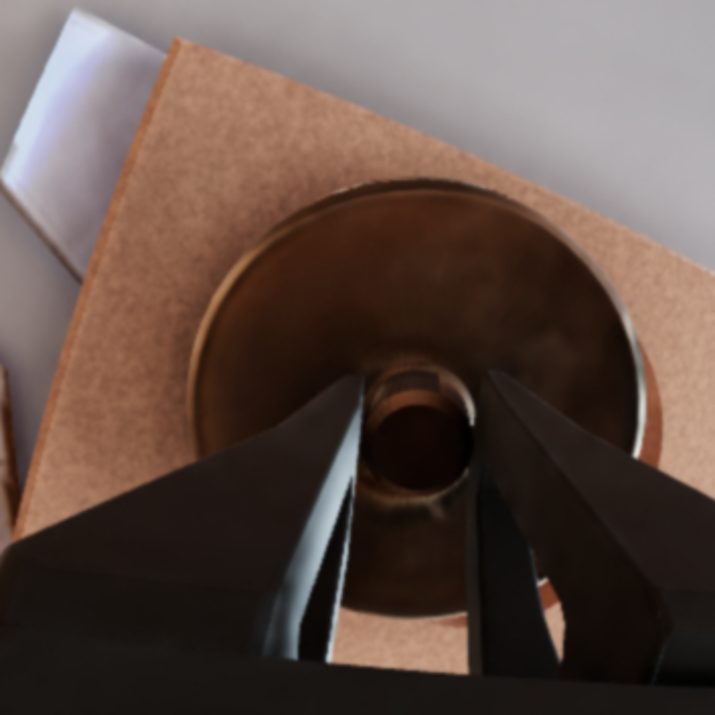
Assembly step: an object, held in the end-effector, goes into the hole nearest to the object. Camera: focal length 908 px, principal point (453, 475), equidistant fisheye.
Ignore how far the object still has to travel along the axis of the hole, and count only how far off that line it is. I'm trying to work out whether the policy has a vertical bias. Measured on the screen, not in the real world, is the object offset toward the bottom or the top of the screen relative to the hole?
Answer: Top
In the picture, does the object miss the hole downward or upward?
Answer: It misses upward in the picture.
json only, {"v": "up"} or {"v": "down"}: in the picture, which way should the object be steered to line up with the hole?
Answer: {"v": "down"}
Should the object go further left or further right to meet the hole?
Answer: right
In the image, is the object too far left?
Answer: Yes
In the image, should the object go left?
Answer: No
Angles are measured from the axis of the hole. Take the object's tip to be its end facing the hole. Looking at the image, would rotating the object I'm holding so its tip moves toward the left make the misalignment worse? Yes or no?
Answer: No
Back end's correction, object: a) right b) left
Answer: a
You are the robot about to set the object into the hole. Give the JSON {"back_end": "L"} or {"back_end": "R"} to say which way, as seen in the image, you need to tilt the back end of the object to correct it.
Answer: {"back_end": "R"}
